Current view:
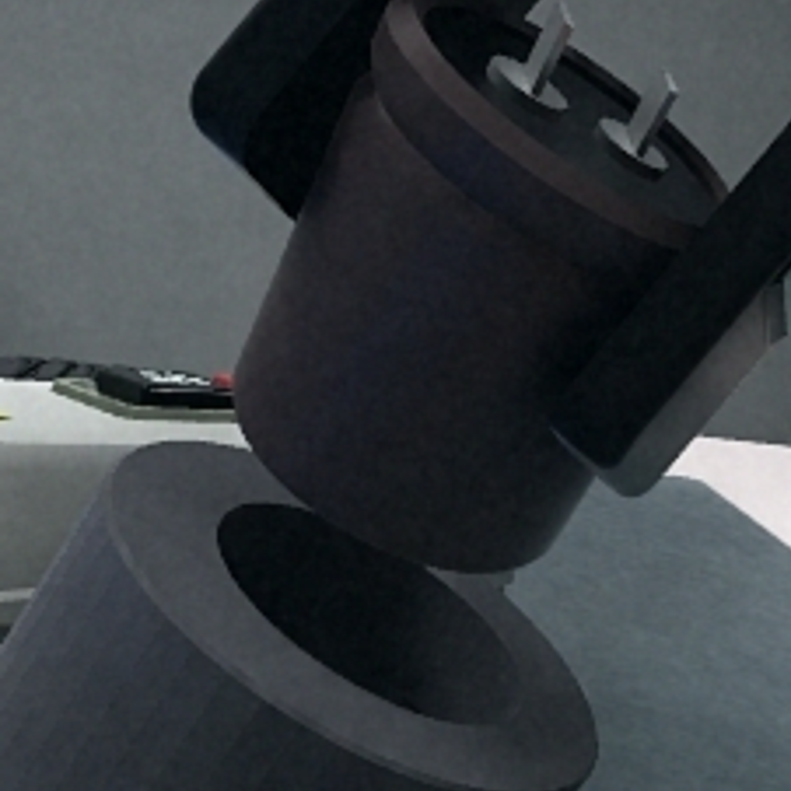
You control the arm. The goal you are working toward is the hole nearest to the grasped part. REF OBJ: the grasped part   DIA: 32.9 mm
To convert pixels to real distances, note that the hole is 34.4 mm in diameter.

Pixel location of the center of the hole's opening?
x=381, y=612

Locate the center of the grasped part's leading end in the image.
x=402, y=461

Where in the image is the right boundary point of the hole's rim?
x=522, y=703

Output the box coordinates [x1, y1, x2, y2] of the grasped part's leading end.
[226, 349, 554, 579]

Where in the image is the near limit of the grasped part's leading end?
x=348, y=538

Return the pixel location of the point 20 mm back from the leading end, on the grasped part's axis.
x=488, y=296

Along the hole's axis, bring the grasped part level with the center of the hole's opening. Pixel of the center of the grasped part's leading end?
x=322, y=577

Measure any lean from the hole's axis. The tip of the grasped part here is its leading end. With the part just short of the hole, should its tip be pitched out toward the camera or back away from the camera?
Out toward the camera

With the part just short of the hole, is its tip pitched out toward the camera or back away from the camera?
Back away from the camera

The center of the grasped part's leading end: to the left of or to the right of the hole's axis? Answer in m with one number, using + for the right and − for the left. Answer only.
-0.0066

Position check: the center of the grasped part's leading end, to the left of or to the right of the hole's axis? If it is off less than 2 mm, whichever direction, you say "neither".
left

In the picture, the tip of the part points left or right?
right

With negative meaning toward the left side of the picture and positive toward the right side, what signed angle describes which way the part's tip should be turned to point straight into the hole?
-5°
